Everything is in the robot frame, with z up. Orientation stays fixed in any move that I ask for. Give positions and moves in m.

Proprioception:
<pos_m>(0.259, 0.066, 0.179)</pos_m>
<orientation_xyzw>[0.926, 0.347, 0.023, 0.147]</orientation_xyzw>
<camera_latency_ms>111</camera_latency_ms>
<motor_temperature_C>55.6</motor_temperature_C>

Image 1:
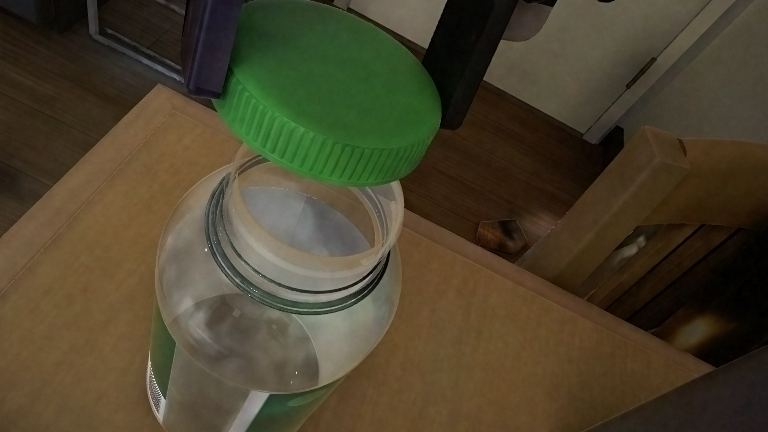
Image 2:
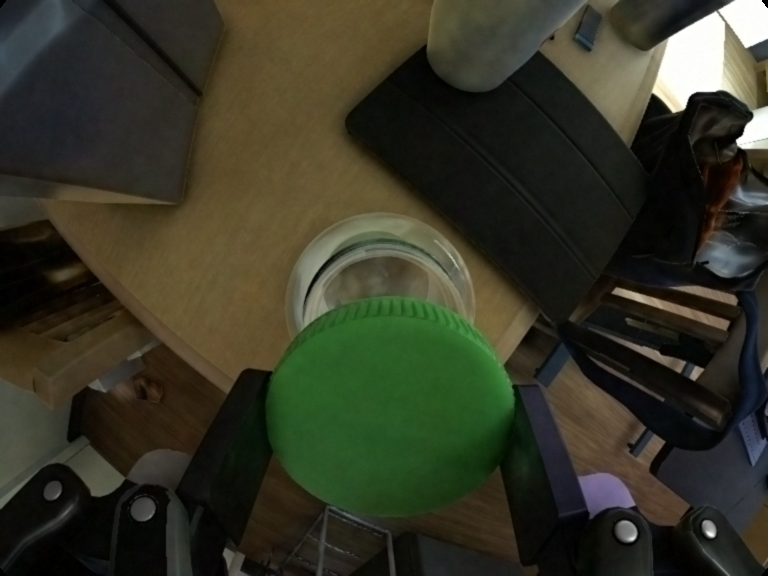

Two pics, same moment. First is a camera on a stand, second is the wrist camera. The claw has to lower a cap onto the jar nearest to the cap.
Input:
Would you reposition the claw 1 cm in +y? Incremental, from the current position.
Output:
(0.000, 0.010, 0.000)
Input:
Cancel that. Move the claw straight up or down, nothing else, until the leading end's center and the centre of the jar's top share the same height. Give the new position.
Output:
(0.259, 0.066, 0.164)
